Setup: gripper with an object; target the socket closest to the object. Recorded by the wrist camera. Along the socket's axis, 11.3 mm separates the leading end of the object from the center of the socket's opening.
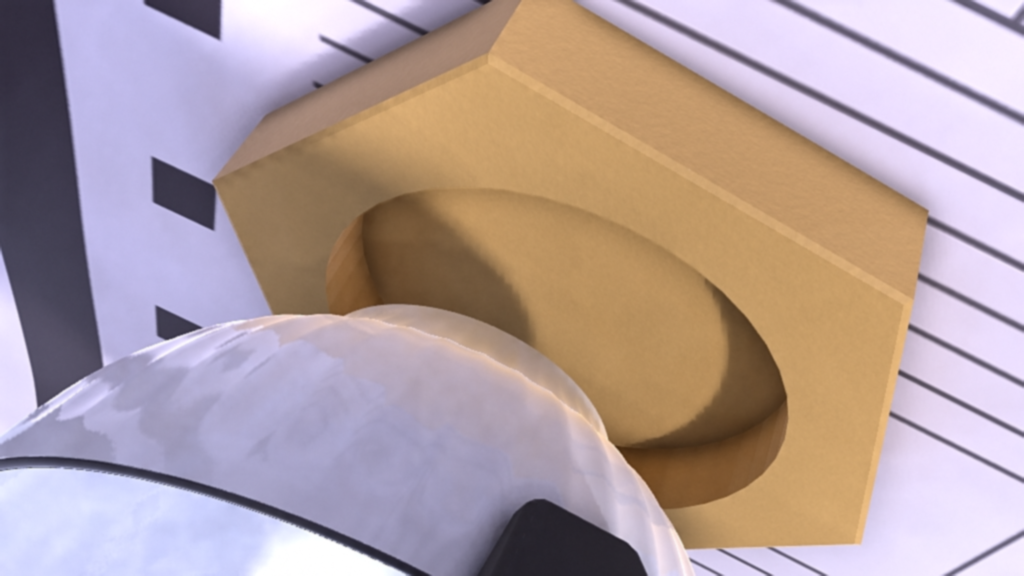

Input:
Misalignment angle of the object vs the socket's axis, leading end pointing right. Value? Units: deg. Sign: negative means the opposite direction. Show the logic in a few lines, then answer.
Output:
Leading end at (458, 416)
20 mm back along its center line: (413, 512)
If it were straight, that would be at (410, 514)
The difference has a component of 1.7 px right
At about 6.23 px/mm, that's 1.7 / 6.23 = 0.3 mm
Its tail end leans asin(0.3 / 20) = 1° that way, so its leading end points left
=> -1
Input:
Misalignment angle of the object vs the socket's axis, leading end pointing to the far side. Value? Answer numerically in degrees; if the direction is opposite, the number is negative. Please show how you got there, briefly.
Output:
If it were straight, the object would be seen about 60° from end-on
It's seen about 57° from end-on
Its tail end leans 60 - 57 = 3° to the near side, so its leading end points to the far side
=> 3
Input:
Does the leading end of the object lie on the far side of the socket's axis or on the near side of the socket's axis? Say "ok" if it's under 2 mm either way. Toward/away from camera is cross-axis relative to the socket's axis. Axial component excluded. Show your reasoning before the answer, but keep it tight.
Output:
Leading end at (458, 416), socket at (543, 370)
Gap along the axis ≈ 11.3 mm
Pushed straight in, it lands at (482, 366)
Its miss has a component of 22.6 px to the far side
Scale that way ≈ 3.12 px/mm
Offset = 22.6 / 3.12 = 7.2 mm
=> Far side
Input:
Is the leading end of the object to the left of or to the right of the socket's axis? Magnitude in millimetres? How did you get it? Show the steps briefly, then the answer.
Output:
Leading end at (458, 416), socket at (543, 370)
Gap along the axis ≈ 11.3 mm
Pushed straight in, it lands at (482, 366)
Its miss has a component of 56.9 px left
Scale that way ≈ 5.68 px/mm
Offset = 56.9 / 5.68 = 10.0 mm
=> Left, 10.0 mm
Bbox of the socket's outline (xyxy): [326, 186, 786, 509]
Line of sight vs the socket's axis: 56 degrees
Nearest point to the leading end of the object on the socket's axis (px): (520, 421)
